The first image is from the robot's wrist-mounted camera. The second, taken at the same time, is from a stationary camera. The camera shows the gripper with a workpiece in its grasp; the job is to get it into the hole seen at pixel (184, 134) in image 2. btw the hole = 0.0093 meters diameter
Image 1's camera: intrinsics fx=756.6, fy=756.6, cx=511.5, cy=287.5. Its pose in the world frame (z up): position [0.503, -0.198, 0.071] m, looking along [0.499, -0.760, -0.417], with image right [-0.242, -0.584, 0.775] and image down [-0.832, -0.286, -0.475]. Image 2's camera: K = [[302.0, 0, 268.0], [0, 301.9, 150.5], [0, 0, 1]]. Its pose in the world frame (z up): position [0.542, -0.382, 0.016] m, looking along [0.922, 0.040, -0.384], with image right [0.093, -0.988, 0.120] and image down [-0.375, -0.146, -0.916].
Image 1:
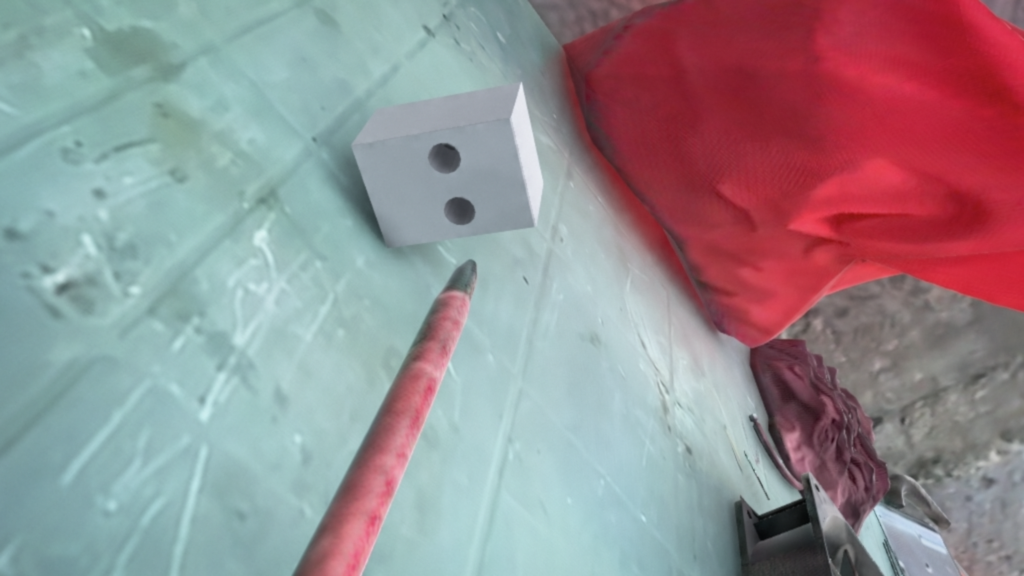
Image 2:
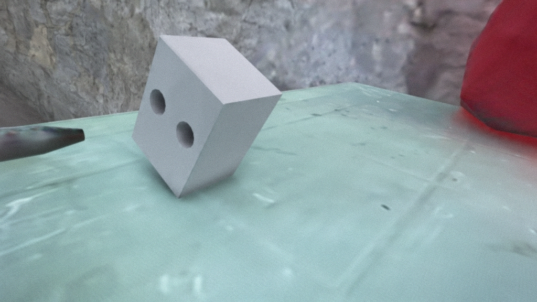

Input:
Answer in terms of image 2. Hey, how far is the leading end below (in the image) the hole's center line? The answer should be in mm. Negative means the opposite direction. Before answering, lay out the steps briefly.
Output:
Leading end at (82, 134), hole at (184, 134)
Gap along the axis ≈ 32.2 mm
Pushed straight in, it lands at (191, 114)
Its miss has a component of 18.4 px up in the image
Scale that way ≈ 3.12 px/mm
Offset = 18.4 / 3.12 = 5.9 mm
So: -5.9
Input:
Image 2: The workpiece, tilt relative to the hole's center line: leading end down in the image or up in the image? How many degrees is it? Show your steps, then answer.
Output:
Leading end at (82, 134)
10 mm back along its center line: (29, 141)
If it were straight, that would be at (31, 144)
The difference has a component of 3.8 px up in the image
At about 4.86 px/mm, that's 3.8 / 4.86 = 0.8 mm
Its rear end leans asin(0.8 / 10) = 5° that way, so its leading end points down in the image
So: down, 5 deg
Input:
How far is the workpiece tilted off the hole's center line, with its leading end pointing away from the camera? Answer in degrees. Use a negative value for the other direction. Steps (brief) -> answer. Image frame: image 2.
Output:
If it were straight, the workpiece would be seen about 70° from end-on
It's seen about 76° from end-on
Its rear end leans 76 - 70 = 6° away from the camera, so its leading end points toward the camera
So: -6
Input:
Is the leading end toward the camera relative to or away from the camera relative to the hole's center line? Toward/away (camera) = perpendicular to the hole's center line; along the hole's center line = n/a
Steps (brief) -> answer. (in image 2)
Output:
Image 2: leading end at (82, 134), hole at (184, 134)
Image 1: leading end at (470, 264), hole at (459, 211)
Let g be the gap along the axis, d the offset away from image 2's camera, and s the offset downward in image 2
s ≈ -5.9 mm
In image 2 it looks 22.4 mm out along the axis: 0.81 g + 0.58 d + 0.02 s = 22.4
In image 1 it looks 7.0 mm across the axis (right is positive): -0.99 d - 0.15 s = 7.0
Solving: g = 32.2 mm, d = -6.2 mm
So: toward
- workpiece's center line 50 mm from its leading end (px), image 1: (419, 374)
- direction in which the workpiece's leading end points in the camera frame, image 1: [0.15, -0.45, 0.88]
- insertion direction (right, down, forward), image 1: [0.10, -0.55, 0.83]
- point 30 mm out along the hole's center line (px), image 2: (89, 158)
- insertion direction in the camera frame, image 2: [0.60, -0.24, 0.76]
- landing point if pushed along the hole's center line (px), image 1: (487, 205)
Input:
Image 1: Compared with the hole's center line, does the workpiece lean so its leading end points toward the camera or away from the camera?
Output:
away
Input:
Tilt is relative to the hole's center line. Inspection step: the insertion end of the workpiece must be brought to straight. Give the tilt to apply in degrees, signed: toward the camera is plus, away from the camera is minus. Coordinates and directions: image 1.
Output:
5°
